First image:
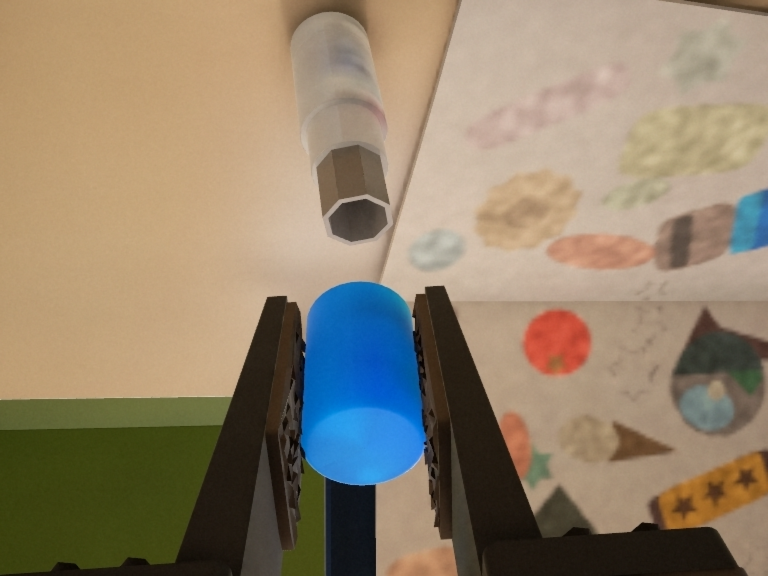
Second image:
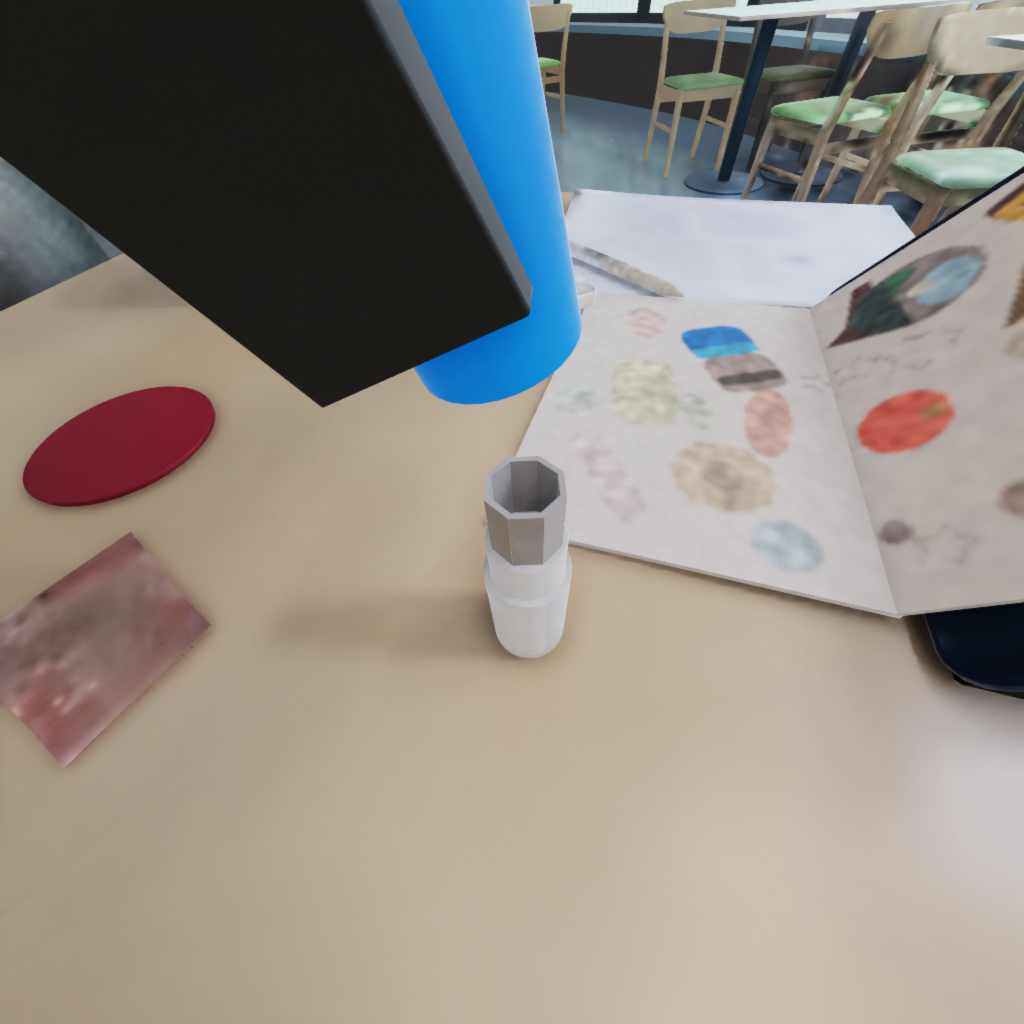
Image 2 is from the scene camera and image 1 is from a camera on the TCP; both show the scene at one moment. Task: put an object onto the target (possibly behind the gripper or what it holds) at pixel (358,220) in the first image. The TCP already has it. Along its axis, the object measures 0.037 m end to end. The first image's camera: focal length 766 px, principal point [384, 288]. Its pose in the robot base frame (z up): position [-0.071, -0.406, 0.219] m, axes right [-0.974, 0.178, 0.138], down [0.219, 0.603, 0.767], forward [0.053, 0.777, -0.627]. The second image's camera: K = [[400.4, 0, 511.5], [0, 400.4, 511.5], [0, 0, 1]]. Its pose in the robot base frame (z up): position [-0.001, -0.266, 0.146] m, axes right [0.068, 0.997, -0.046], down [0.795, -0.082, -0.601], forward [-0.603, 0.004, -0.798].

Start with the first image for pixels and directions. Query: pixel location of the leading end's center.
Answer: [359, 322]
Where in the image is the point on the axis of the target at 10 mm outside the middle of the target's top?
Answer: [363, 249]
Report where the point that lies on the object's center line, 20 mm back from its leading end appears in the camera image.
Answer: [361, 384]
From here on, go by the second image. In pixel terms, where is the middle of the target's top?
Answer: [524, 485]
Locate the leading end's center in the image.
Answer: [498, 345]
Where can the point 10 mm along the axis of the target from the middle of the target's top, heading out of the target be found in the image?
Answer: [523, 452]
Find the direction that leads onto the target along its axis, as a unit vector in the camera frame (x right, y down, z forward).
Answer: [0.05, 0.60, 0.80]
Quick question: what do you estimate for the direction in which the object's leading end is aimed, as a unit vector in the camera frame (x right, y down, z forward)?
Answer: [0.29, 0.53, 0.80]
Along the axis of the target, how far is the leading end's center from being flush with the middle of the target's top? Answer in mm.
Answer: 35 mm
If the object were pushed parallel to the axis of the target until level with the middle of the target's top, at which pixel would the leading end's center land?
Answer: [510, 498]
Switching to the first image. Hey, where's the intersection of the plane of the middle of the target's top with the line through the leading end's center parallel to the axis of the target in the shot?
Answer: [343, 215]
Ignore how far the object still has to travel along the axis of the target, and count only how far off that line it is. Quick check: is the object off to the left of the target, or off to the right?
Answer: It's off to the left.
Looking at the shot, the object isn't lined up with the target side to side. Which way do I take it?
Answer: Right
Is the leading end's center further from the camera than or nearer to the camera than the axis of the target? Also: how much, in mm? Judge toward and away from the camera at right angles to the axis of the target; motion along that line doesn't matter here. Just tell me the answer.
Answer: nearer, 3 mm
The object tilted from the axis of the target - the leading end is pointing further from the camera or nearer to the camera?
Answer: further
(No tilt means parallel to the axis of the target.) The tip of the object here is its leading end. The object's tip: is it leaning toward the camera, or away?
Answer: away
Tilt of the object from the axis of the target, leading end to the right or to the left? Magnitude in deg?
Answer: right, 4 deg
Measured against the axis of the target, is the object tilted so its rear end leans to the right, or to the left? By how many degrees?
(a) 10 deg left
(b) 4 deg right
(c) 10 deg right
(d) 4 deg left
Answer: d
